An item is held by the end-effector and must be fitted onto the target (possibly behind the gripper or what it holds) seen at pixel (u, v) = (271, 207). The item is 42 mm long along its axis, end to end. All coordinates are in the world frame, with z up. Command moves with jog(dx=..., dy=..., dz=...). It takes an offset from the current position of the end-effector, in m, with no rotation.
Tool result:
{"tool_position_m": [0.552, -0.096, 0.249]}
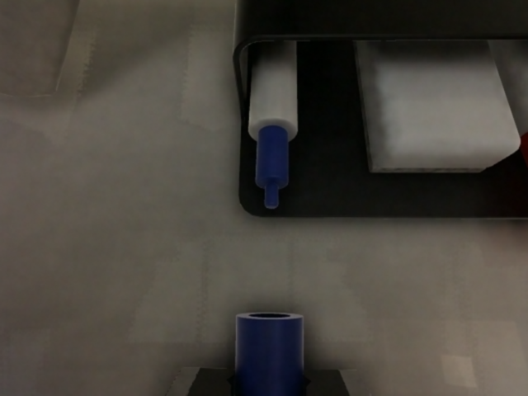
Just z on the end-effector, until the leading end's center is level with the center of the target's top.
jog(dx=0.000, dy=0.000, dz=-0.032)
